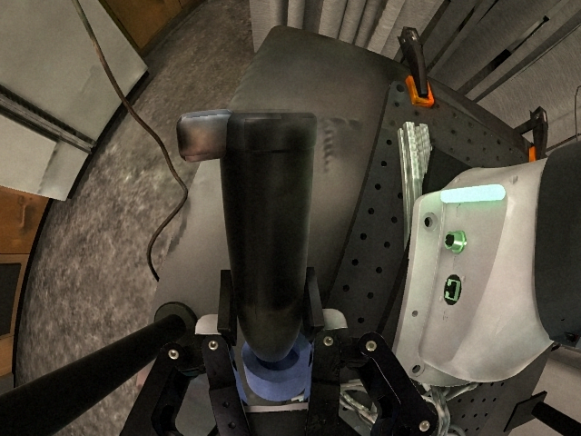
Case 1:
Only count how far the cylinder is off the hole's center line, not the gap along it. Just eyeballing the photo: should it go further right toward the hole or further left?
It should go further right.
